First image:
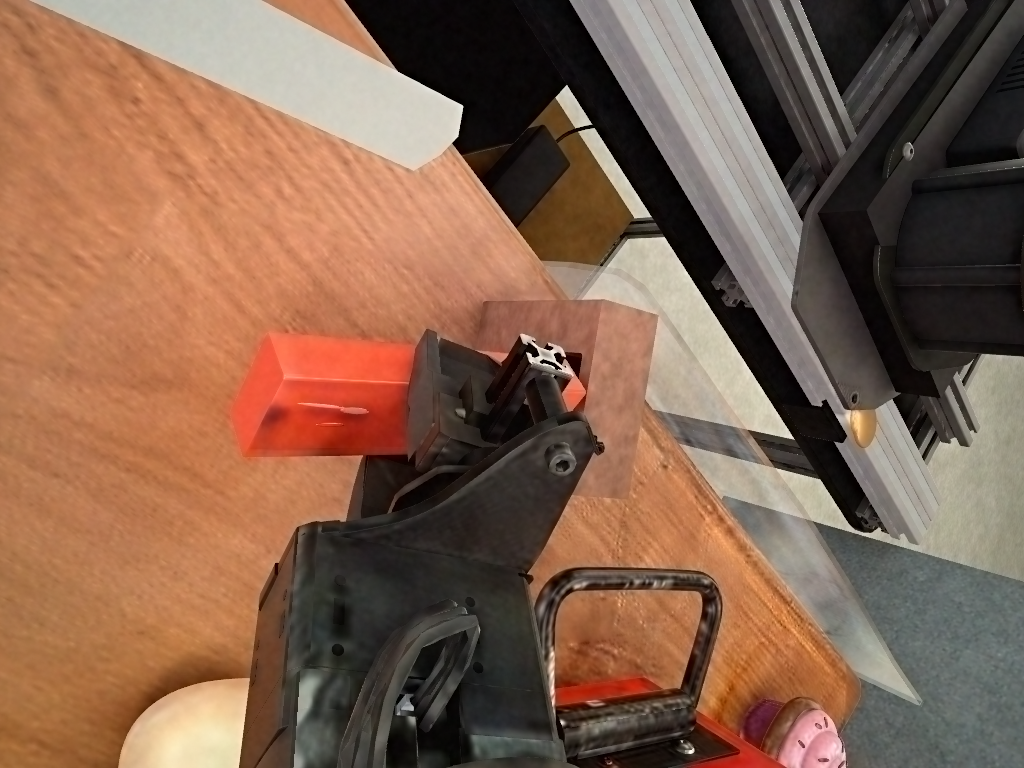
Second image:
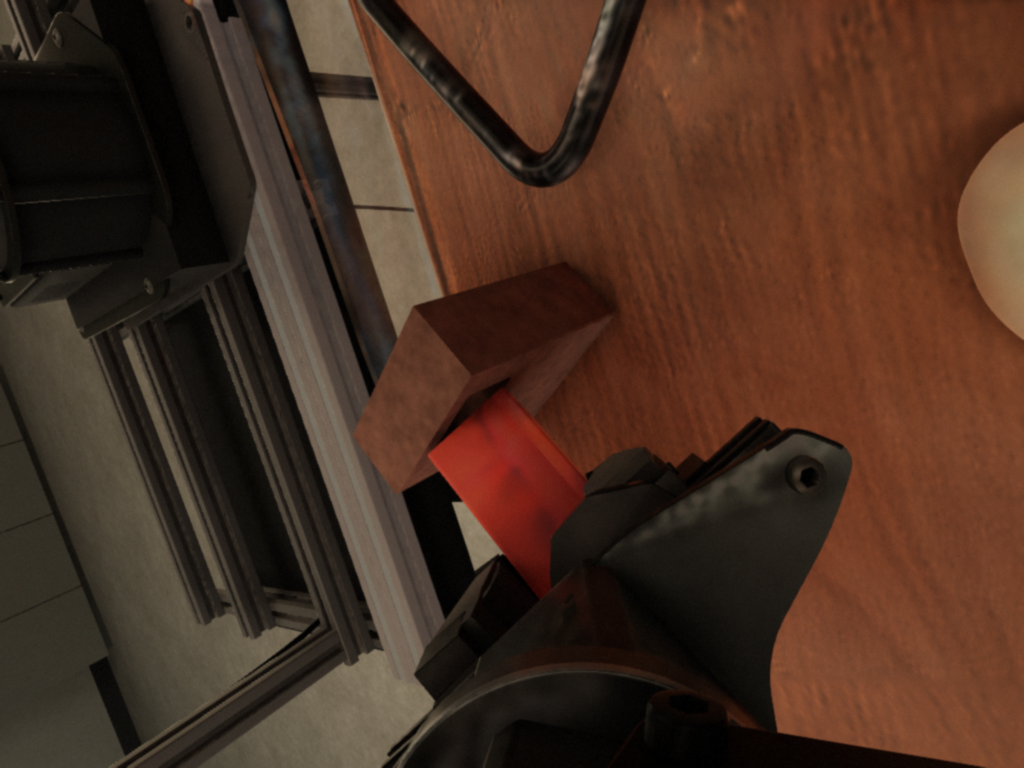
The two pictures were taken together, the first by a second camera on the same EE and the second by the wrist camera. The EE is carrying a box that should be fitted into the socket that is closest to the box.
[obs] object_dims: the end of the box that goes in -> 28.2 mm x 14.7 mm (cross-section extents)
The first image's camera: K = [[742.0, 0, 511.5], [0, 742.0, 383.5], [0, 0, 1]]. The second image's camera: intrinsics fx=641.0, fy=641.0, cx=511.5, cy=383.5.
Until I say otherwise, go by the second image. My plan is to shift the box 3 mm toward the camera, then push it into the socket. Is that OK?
Not yet. That move goes the wrong way. Tilt the box's rear end 8° away from the camera, pivoting on its leading end. Twist it 42° counterclockwise, as seen from its rear end. Shift the box 3 mm away from the camera. Then push it straight in.

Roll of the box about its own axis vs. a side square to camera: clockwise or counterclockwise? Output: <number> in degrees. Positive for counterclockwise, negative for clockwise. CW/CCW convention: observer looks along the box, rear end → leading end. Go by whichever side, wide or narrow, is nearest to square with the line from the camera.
8

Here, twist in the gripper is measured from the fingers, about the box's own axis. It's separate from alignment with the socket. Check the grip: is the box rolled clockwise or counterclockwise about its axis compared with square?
clockwise

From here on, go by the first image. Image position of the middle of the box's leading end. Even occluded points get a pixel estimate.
[552, 406]

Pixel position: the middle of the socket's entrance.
[556, 400]

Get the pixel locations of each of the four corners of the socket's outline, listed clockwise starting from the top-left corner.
[547, 350], [582, 353], [565, 454], [531, 445]

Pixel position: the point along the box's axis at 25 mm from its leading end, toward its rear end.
[490, 403]

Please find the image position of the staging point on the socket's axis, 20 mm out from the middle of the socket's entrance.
[504, 391]

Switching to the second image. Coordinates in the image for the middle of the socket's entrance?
[468, 418]

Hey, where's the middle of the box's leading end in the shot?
[471, 424]

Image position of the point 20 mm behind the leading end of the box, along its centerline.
[514, 479]

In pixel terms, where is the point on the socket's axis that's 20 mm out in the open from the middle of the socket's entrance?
[513, 472]

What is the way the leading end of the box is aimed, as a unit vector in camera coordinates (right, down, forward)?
[-0.60, -0.70, 0.39]

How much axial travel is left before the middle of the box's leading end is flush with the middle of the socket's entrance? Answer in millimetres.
3 mm

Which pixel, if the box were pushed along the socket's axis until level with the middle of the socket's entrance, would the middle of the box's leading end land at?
[466, 417]

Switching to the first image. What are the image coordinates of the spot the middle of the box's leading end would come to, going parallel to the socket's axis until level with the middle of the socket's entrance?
[559, 407]

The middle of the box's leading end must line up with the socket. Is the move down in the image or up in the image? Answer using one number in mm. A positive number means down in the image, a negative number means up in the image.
-2
